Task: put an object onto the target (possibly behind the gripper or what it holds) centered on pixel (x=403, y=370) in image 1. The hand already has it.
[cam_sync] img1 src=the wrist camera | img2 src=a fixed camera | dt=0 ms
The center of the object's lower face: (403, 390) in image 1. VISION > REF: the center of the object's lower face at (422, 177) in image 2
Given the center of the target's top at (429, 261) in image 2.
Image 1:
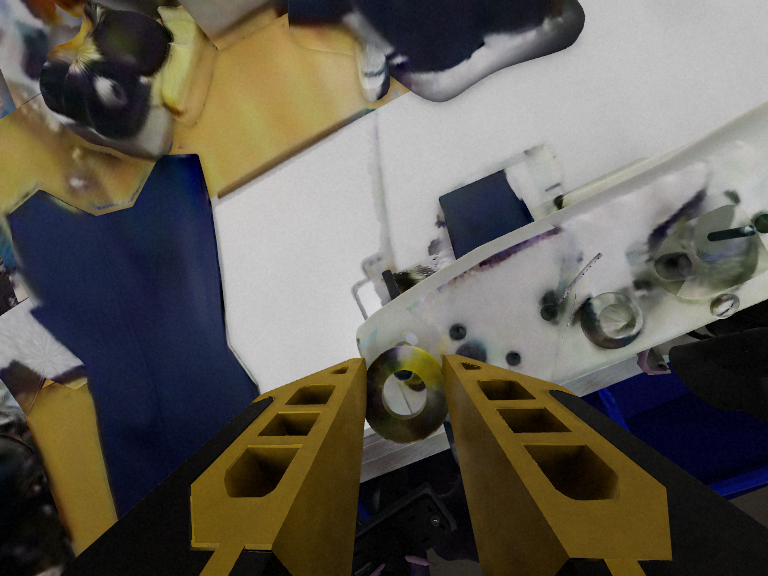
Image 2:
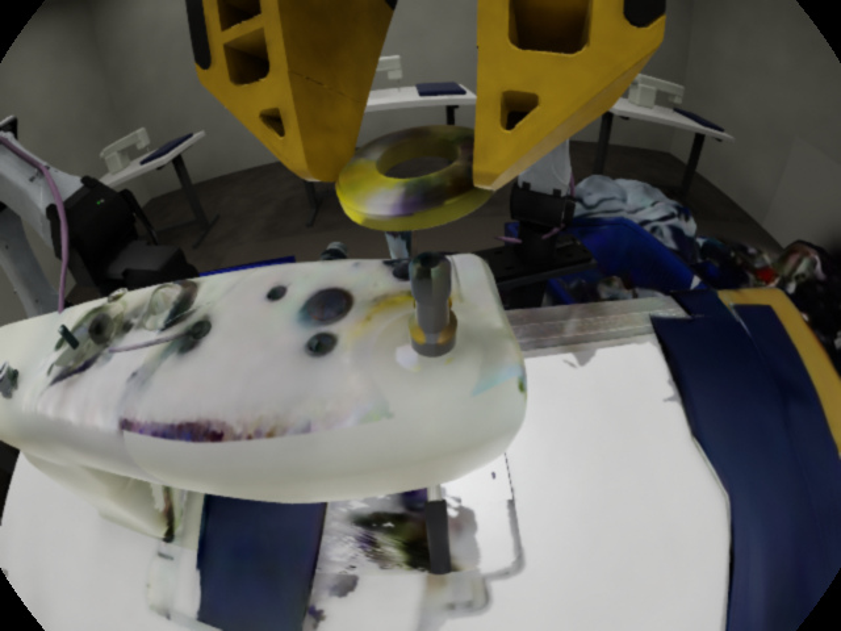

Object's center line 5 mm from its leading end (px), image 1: (403, 393)
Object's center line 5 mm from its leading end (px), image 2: (419, 158)
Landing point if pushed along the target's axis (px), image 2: (428, 262)
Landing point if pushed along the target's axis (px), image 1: (404, 370)
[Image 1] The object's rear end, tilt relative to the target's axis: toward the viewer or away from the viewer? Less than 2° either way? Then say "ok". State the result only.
Toward
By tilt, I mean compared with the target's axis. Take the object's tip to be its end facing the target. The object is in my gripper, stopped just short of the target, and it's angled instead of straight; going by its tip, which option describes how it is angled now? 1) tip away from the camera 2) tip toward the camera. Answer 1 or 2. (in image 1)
1
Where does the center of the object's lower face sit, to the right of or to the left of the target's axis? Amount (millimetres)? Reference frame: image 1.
0.3 mm right
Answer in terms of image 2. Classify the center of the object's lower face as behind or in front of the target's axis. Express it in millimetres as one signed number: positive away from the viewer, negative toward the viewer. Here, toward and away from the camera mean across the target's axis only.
-0.1
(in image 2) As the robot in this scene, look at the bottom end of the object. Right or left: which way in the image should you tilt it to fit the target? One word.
left
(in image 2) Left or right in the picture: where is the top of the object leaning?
Left
